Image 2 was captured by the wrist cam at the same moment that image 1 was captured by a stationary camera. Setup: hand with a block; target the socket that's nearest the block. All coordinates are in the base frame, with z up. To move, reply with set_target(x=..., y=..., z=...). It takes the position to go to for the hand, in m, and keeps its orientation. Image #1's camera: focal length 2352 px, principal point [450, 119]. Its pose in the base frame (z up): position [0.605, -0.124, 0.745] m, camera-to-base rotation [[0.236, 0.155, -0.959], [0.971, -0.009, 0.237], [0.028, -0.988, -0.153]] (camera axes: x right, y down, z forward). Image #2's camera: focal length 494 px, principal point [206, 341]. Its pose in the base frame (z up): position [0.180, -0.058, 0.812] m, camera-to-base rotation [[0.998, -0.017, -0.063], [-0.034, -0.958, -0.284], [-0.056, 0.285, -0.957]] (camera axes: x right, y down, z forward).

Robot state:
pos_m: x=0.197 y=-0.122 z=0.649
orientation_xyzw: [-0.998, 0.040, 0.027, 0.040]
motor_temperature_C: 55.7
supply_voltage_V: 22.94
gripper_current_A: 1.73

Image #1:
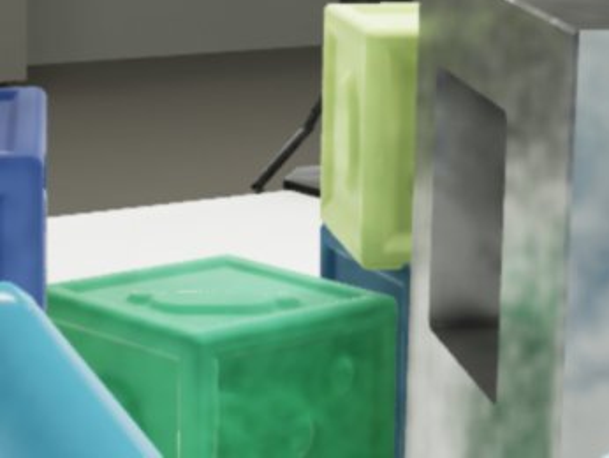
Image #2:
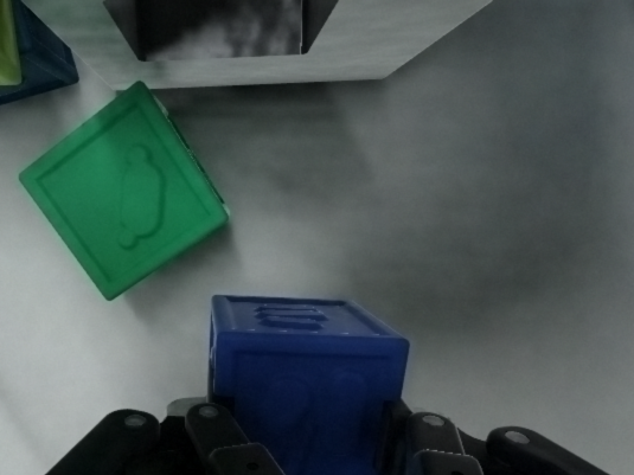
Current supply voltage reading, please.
22.94 V
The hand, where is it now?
x=0.197 y=-0.122 z=0.649
